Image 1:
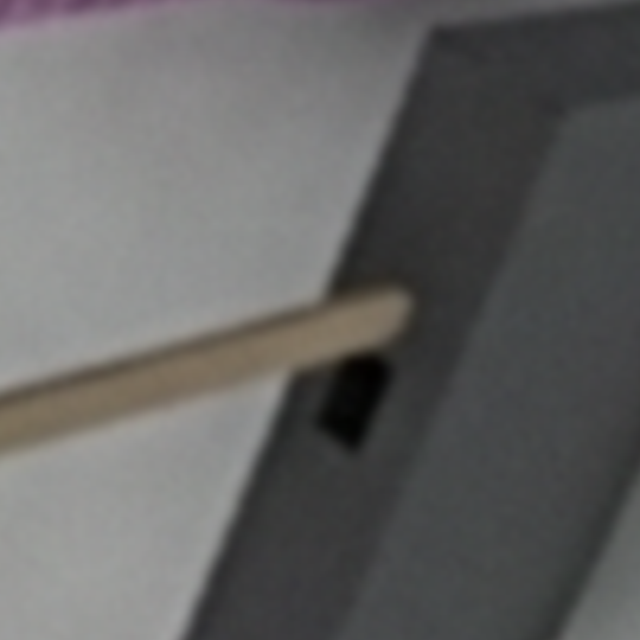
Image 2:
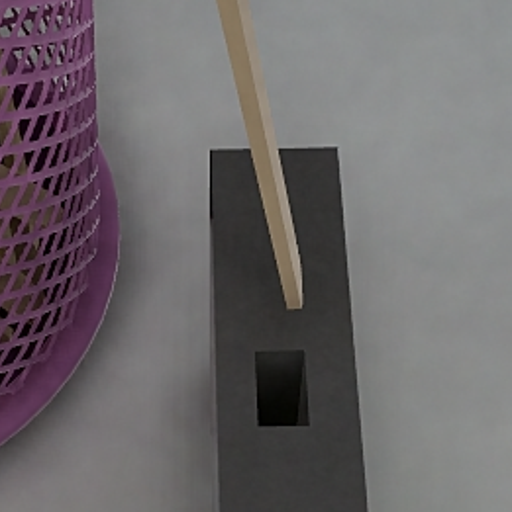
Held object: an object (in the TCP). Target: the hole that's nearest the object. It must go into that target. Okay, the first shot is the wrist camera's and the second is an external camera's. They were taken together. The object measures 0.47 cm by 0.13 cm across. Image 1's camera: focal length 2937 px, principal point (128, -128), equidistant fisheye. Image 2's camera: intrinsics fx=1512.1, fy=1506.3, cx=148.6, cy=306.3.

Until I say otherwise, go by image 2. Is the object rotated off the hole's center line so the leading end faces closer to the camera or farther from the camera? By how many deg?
10° farther
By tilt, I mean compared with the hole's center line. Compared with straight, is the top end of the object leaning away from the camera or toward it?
Toward
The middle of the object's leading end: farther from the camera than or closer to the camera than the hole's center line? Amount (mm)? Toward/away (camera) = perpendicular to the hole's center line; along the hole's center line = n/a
10 mm farther
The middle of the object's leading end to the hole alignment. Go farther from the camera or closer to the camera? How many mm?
10 mm closer
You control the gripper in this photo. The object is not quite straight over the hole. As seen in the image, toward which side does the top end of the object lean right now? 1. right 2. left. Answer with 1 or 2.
2
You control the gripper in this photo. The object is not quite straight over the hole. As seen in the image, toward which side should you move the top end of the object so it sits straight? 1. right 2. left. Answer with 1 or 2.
1
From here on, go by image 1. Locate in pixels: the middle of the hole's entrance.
(353, 397)
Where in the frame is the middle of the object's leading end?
(400, 307)
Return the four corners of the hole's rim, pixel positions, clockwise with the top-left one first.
(349, 337), (395, 368), (358, 457), (312, 425)
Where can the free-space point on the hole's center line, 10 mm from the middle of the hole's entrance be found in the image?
(276, 420)
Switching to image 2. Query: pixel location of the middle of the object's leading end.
(295, 292)
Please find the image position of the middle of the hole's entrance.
(281, 388)
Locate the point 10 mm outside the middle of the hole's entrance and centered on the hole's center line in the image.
(286, 330)
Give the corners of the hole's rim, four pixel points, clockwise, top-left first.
(254, 351), (304, 350), (309, 426), (257, 426)
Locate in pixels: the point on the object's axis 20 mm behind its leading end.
(274, 195)
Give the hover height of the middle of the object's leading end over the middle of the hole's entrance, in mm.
2
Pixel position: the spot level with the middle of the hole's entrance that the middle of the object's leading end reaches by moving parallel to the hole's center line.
(294, 302)
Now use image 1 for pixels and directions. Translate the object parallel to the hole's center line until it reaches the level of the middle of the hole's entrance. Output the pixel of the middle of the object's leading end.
(414, 303)
